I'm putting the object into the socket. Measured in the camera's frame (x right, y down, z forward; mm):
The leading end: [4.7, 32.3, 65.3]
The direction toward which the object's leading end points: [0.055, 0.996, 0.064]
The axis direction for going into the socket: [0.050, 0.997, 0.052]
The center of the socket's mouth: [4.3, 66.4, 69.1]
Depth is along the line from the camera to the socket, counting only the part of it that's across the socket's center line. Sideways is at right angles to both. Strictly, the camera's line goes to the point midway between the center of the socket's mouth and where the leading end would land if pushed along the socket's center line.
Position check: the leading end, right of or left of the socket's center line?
Right

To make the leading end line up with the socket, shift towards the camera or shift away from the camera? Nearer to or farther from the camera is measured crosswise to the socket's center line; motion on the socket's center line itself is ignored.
Away

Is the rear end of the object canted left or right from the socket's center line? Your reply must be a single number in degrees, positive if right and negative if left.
0

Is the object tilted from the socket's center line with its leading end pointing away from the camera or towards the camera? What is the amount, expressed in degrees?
Away, 1 degree
